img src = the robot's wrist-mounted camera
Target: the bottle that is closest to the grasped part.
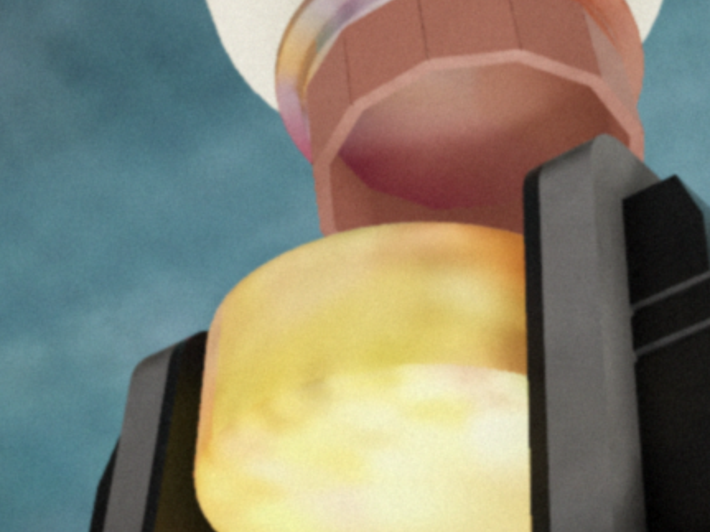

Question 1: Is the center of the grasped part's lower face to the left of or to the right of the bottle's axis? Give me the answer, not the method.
left
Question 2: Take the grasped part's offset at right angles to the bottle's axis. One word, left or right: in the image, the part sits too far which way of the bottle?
left
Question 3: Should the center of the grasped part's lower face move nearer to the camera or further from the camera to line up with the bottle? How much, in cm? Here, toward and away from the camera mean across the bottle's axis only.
further, 0.15 cm
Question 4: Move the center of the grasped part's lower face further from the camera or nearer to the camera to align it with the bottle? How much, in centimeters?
further, 0.15 cm
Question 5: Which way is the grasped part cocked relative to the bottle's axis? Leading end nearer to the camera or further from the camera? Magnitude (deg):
nearer, 7 degrees
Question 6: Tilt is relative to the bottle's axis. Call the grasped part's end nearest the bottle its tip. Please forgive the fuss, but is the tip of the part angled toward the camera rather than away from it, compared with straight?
Yes
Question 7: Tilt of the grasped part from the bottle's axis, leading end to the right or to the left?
right
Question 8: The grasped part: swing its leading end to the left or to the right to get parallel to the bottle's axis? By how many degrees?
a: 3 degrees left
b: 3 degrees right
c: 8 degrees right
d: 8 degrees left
d
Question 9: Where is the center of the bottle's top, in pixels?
(480, 183)
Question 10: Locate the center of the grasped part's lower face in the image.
(428, 344)
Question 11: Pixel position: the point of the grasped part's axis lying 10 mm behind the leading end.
(425, 441)
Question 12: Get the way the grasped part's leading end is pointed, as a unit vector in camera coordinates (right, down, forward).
[0.02, -0.73, 0.68]
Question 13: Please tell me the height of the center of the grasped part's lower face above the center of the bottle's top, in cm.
2.12 cm
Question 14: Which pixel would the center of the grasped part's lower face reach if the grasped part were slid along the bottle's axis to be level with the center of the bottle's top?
(404, 185)
